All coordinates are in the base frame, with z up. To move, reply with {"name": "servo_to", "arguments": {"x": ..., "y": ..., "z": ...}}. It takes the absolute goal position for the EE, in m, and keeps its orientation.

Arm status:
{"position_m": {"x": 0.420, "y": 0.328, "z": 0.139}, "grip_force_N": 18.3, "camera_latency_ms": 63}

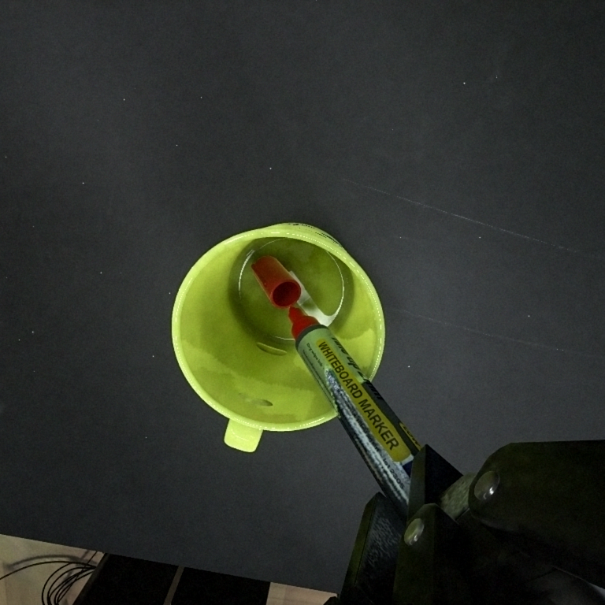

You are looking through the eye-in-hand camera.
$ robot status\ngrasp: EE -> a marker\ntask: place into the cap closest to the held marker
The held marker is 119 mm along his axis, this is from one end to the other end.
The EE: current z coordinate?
0.139
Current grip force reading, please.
18.3 N
